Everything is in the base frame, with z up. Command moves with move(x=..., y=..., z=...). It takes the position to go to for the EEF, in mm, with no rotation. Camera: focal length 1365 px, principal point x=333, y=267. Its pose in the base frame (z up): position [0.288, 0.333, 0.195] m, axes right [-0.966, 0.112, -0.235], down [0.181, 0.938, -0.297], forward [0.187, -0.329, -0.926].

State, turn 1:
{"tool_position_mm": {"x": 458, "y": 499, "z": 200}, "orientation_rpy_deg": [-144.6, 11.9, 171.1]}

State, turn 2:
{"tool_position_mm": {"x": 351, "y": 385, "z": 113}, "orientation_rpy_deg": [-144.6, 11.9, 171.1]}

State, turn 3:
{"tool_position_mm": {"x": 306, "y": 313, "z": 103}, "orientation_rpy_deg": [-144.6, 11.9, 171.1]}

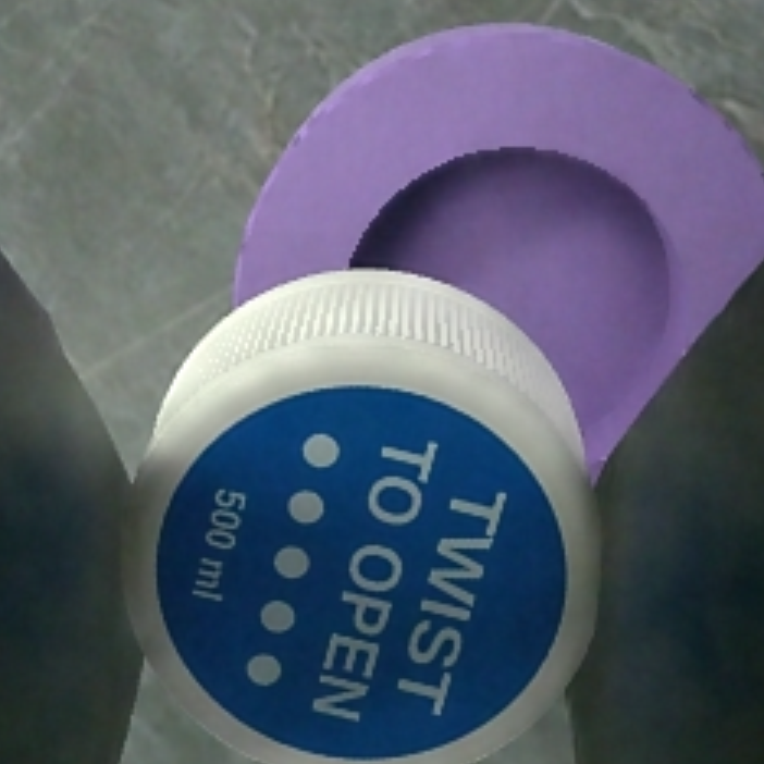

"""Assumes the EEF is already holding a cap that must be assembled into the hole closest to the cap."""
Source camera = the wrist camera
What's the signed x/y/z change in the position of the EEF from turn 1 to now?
{"x": -152, "y": -186, "z": -97}
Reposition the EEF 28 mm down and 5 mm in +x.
move(x=311, y=313, z=75)
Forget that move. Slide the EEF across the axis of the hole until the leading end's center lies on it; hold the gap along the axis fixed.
move(x=293, y=313, z=102)
